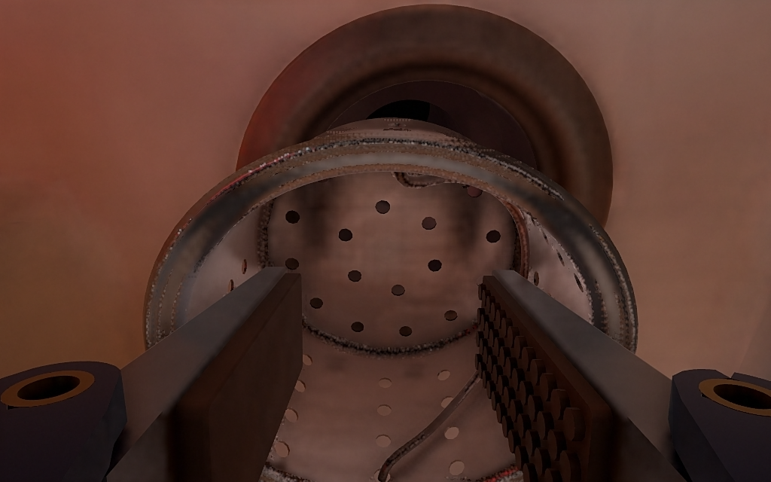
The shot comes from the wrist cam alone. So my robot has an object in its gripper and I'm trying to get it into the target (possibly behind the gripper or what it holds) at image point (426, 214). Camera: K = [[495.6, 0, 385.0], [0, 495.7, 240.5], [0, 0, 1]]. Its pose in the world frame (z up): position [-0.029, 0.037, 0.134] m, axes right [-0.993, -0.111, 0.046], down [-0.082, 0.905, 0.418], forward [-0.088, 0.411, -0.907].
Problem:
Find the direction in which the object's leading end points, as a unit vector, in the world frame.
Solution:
[-0.06, -0.06, -1.00]
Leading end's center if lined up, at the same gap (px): (442, 262)
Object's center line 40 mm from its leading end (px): (388, 364)
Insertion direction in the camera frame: [-0.05, -0.42, 0.91]
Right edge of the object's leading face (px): (524, 223)
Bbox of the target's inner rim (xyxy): [275, 55, 577, 340]
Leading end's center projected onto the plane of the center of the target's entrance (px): (384, 203)
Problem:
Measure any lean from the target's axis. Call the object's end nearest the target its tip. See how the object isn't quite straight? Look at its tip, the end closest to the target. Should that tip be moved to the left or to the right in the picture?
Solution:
Left
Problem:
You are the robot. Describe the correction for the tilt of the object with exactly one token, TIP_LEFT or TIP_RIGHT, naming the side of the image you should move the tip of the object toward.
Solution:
TIP_LEFT
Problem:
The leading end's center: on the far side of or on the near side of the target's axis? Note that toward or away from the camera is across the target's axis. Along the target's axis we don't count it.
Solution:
Near side
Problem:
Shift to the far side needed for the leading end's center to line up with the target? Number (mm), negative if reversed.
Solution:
7
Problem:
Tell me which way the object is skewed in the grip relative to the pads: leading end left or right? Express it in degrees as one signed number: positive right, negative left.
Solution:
1
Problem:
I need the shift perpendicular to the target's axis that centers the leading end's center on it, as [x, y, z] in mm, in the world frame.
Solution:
[-12.8, 2.4, 0.0]
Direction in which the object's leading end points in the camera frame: [0.02, -0.46, 0.89]
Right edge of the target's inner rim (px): (577, 179)
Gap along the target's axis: 31 mm
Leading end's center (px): (390, 249)
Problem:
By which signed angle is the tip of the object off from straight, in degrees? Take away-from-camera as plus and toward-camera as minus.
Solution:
-2°
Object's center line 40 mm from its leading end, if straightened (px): (404, 354)
